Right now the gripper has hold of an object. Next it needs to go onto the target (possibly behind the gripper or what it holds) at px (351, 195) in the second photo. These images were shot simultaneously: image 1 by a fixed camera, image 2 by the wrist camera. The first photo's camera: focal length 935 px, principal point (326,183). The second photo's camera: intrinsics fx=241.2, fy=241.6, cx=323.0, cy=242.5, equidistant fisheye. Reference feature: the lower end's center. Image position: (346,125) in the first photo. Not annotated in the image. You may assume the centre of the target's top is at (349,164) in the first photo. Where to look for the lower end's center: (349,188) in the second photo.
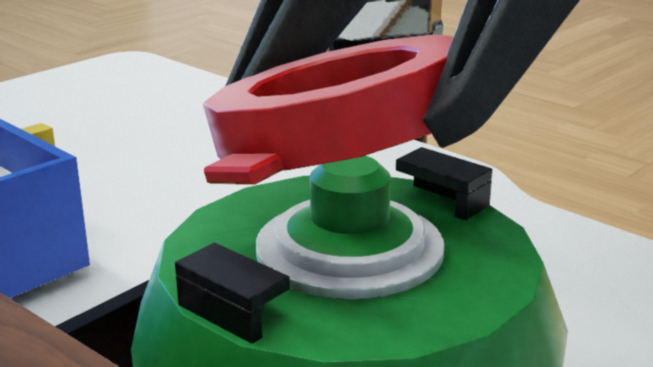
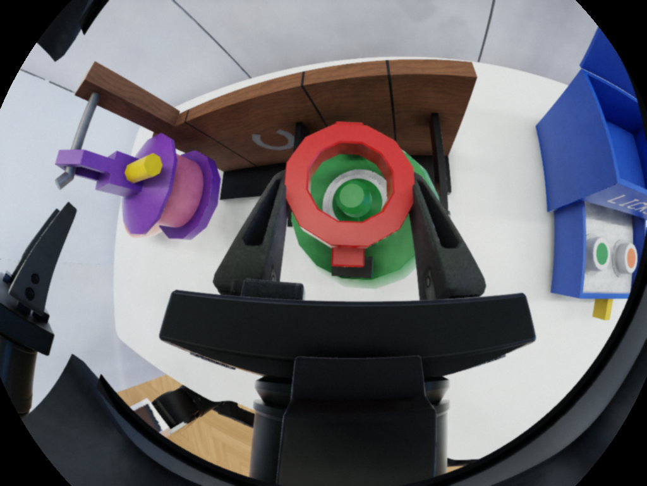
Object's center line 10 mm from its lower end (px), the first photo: (337,86)
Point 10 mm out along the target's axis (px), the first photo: (350,126)
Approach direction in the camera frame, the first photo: [0.00, 0.91, 0.42]
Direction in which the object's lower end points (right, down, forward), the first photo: [0.23, 0.93, 0.27]
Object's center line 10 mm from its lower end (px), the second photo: (350,182)
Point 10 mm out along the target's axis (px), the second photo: (348,190)
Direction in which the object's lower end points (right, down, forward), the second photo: [0.04, 0.11, 0.99]
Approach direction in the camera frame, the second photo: [0.30, 0.07, 0.95]
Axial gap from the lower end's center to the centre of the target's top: 10.3 mm
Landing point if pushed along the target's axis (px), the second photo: (352,194)
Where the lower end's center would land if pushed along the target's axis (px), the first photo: (346,164)
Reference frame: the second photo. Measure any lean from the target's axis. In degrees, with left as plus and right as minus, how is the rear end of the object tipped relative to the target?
-15°
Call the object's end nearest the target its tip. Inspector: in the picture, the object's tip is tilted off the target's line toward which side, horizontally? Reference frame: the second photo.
Left
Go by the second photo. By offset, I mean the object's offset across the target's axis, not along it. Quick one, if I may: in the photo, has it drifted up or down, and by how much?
Up, 0.6 mm
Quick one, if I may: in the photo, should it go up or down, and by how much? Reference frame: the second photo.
Down, 0.6 mm
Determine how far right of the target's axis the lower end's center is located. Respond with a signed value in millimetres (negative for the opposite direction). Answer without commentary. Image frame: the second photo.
+0.5
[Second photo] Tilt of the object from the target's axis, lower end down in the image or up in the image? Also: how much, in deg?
Down, 2°
